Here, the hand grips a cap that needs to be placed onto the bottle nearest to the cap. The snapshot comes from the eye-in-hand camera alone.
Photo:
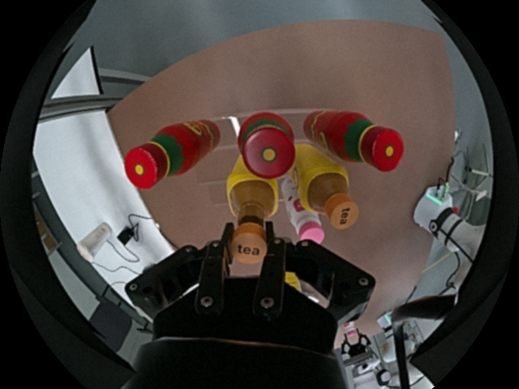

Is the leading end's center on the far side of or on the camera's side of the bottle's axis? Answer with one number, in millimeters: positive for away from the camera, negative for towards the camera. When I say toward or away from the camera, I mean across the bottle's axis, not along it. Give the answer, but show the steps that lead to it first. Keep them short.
Leading end at [250, 237], bottle at [250, 225]
Gap along the axis ≈ 7.3 mm
Pushed straight on, it lands at [250, 232]
Its miss has a component of 7.4 px away from the camera
Scale that way ≈ 0.85 px/mm
Offset = 7.4 / 0.85 = 8.7 mm
Answer: 8.7

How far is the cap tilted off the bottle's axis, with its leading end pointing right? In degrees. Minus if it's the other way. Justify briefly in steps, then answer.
Leading end at [250, 237]
20 mm back along its center line: [248, 249]
If it were straight, that would be at [249, 252]
The difference has a component of 0.6 px left
At about 1.22 px/mm, that's 0.6 / 1.22 = 0.5 mm
Its rear end leans asin(0.5 / 20) = 1° that way, so its leading end points right
Answer: 1

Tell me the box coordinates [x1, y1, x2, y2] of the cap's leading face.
[233, 221, 267, 251]

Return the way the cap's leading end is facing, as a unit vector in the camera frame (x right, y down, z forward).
[0.01, -0.28, 0.96]

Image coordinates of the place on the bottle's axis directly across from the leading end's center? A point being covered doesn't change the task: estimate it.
[250, 229]
